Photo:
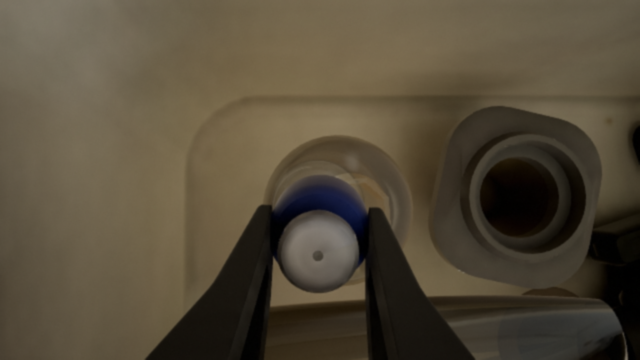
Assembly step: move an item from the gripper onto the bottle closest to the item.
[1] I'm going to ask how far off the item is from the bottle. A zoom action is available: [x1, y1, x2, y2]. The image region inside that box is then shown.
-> [160, 100, 410, 350]
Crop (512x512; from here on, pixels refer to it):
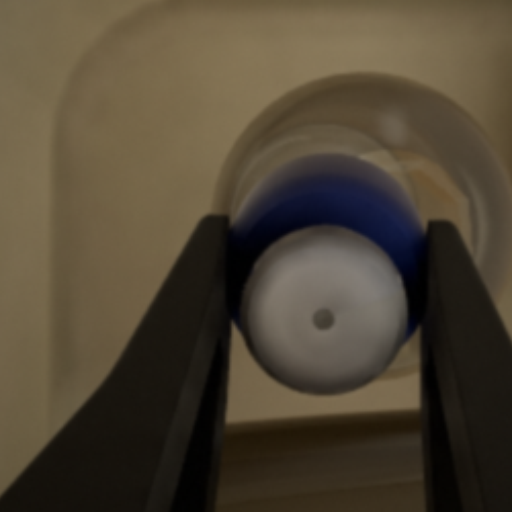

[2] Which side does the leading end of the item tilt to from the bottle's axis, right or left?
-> Right

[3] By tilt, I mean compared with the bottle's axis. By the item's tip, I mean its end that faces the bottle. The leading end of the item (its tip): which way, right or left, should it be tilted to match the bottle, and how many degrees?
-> Left, 5°

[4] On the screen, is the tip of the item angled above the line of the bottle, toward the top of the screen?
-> Yes

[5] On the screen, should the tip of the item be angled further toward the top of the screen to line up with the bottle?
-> No

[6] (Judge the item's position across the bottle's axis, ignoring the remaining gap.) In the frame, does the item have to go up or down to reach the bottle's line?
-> It has to go up in the frame.

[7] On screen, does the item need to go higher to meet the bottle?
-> Yes

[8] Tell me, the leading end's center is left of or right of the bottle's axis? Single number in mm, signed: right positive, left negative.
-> -10.3
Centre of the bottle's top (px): (400, 232)
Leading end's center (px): (328, 248)
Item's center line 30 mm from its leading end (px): (323, 319)
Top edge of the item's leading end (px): (328, 152)
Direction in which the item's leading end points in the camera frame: [0.02, -0.18, 0.98]

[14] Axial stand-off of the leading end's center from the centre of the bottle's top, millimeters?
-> Hard to tell when looking along the axis: probably 0 to 11 mm. A look from the side would settle it.
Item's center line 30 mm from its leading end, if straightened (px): (346, 259)
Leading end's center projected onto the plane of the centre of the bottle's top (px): (326, 247)
